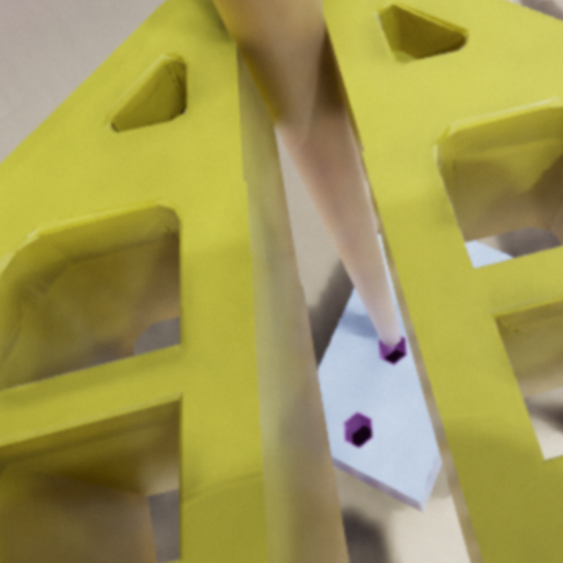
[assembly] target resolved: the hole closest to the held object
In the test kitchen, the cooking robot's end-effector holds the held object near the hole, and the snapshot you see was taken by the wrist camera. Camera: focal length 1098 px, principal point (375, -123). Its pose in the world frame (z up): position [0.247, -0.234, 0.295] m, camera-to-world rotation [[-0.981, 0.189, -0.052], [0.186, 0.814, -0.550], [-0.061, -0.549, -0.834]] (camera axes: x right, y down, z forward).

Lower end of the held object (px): (391, 336)
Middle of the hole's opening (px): (392, 347)
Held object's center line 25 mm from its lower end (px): (386, 321)
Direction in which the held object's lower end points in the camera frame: [0.05, 0.48, 0.87]
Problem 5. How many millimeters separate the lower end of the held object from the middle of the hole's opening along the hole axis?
Can't tell exactly when looking along the axis: about 0 to 6 mm. A look from the side would settle it.
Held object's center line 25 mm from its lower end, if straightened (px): (385, 311)
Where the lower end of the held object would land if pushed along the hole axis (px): (391, 337)
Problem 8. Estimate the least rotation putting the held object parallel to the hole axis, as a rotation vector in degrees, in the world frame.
[4, 0, 0]
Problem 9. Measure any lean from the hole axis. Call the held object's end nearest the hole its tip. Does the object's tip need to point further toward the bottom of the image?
Yes
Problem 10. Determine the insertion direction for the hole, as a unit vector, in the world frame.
[0.00, 0.00, -1.00]
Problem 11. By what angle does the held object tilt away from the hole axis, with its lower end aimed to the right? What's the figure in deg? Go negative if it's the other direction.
0
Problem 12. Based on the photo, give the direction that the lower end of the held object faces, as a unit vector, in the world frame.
[-0.01, -0.08, -1.00]
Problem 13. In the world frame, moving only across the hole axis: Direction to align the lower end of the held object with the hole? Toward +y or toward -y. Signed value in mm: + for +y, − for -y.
+2.1
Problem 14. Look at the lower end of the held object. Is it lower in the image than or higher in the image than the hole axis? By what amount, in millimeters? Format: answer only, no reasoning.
2.1 mm higher
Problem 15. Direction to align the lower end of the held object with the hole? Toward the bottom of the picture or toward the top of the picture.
Down
